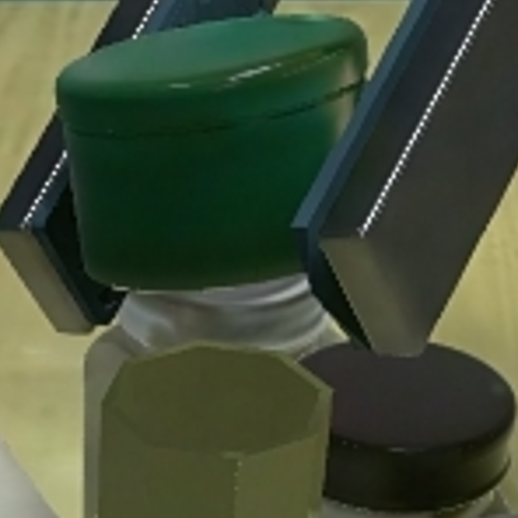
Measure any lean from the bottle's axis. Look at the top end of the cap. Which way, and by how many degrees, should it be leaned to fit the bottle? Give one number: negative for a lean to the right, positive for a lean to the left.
-10°
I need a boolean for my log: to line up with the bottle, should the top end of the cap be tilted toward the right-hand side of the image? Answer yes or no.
yes
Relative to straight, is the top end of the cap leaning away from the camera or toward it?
It leans 11 degrees away from the camera.
